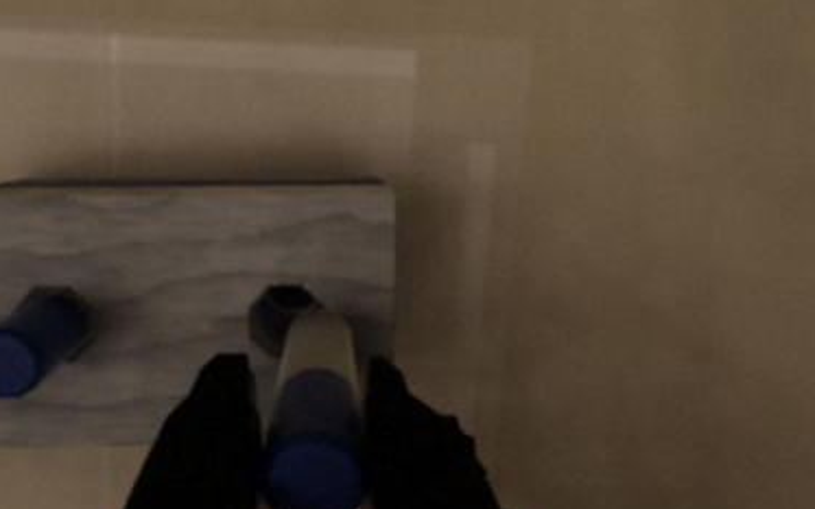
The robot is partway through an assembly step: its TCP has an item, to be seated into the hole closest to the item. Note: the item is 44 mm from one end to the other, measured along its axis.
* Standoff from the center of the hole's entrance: 0 mm
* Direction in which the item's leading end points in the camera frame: [-0.02, -0.16, 0.99]
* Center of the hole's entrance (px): [287, 322]
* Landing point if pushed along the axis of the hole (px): [319, 338]
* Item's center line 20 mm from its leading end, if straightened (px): [319, 390]
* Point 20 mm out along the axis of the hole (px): [279, 370]
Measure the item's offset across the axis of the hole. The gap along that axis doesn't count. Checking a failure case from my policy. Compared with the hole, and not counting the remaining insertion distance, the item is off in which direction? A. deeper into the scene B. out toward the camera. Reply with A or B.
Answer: A
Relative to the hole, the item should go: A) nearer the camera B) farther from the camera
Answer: A
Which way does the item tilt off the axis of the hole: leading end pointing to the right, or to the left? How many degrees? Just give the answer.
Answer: 1° right
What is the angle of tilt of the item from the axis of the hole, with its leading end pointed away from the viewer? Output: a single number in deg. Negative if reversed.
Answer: 1
